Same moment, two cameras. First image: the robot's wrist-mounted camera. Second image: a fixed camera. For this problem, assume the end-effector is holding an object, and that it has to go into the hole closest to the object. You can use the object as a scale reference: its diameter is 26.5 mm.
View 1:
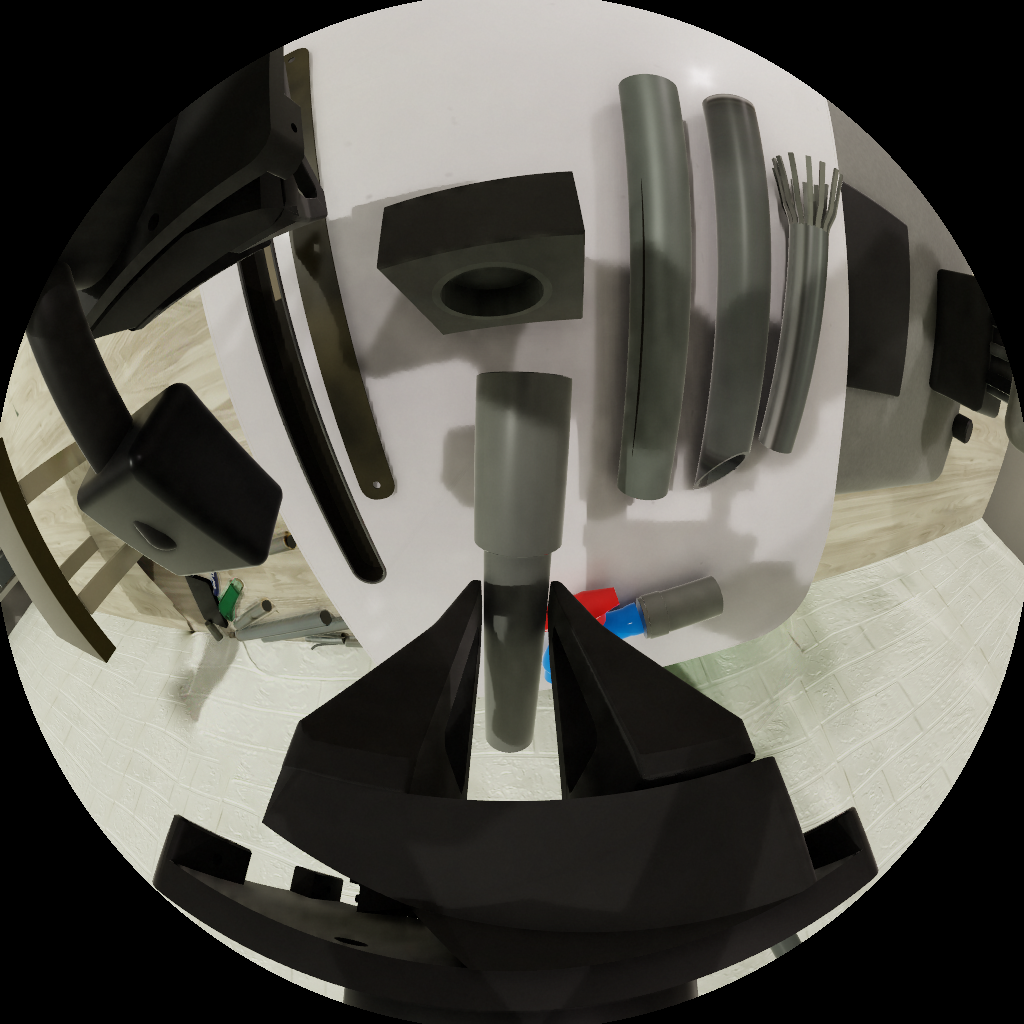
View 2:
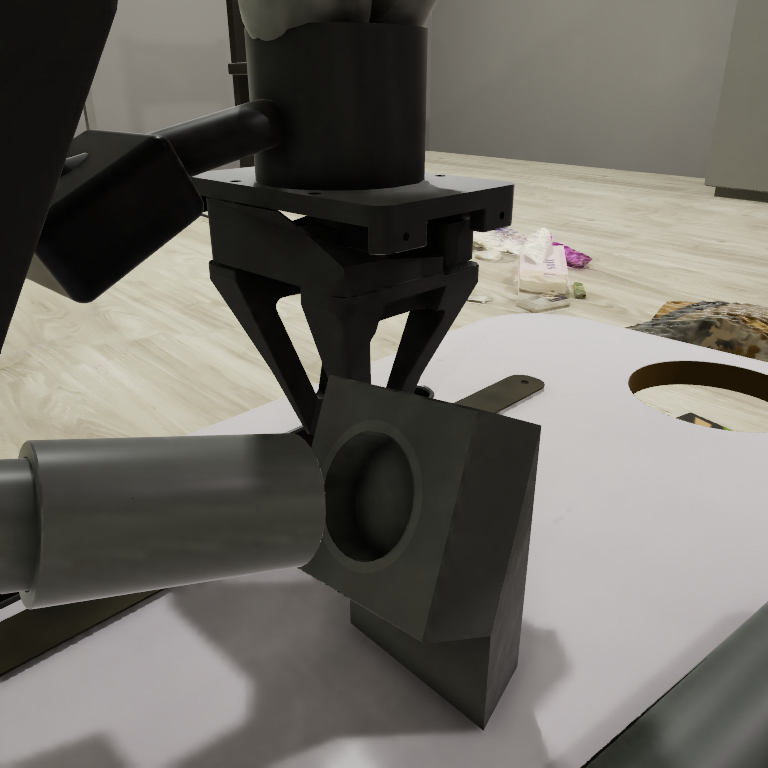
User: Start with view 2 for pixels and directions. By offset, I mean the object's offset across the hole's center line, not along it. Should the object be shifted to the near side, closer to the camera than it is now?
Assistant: No
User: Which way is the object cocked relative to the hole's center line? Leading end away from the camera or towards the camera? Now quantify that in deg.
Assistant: Towards, 9 degrees
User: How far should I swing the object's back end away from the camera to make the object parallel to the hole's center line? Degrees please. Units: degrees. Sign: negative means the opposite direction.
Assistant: -9
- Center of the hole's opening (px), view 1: (492, 294)
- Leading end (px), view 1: (524, 376)
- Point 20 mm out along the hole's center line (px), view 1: (495, 354)
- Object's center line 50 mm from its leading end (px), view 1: (517, 546)
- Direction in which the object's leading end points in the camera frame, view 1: [0.03, -0.96, -0.28]
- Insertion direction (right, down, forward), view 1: [-0.06, -0.99, -0.08]
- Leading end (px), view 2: (292, 499)
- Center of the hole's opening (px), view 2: (365, 494)
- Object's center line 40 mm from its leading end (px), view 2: (79, 518)
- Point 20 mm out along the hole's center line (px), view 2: (299, 488)
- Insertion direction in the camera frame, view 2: [0.70, 0.18, 0.69]
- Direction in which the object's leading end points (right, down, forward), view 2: [0.81, 0.02, 0.59]
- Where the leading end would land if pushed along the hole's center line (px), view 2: (387, 507)
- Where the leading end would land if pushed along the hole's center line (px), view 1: (518, 292)
